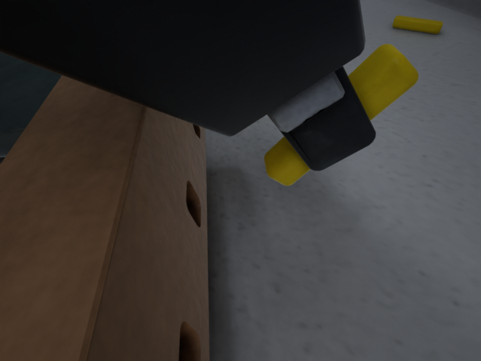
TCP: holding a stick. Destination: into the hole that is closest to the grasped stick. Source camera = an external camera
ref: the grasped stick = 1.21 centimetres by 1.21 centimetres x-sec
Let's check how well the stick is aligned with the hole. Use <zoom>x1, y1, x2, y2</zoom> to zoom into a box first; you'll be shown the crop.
<zoom>160, 100, 340, 280</zoom>
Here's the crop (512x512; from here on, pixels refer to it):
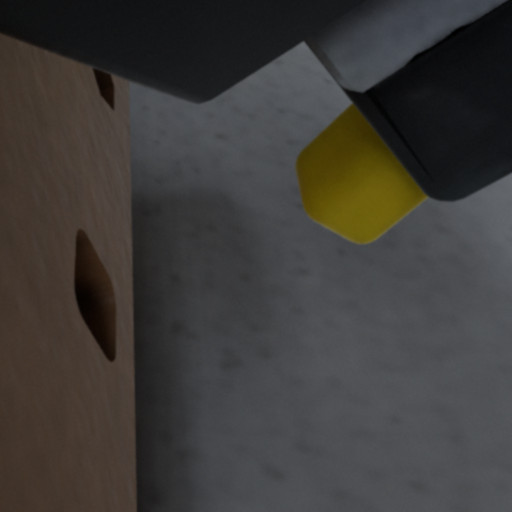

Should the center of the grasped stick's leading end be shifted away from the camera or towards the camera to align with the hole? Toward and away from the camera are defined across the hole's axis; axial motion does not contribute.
Towards

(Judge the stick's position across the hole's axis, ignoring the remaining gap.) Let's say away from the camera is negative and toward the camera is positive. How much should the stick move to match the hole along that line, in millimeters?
+3.5 mm

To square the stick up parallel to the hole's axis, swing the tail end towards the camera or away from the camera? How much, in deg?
Away, 28°

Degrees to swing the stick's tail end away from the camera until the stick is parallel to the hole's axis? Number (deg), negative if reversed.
28

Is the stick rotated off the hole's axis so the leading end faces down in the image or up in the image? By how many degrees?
Down, 24°

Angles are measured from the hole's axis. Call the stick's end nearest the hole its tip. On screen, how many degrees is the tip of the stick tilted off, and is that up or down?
24°, down

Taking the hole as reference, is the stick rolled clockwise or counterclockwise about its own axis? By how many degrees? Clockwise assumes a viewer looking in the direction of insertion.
0°

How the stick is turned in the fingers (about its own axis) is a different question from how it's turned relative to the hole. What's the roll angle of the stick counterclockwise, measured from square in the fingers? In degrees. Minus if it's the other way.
0
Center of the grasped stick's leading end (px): (324, 207)
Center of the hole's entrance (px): (96, 295)
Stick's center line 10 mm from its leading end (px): (380, 158)
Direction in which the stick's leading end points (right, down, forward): [-0.63, 0.59, 0.51]
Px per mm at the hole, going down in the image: 7.9
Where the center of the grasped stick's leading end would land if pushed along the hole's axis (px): (96, 264)
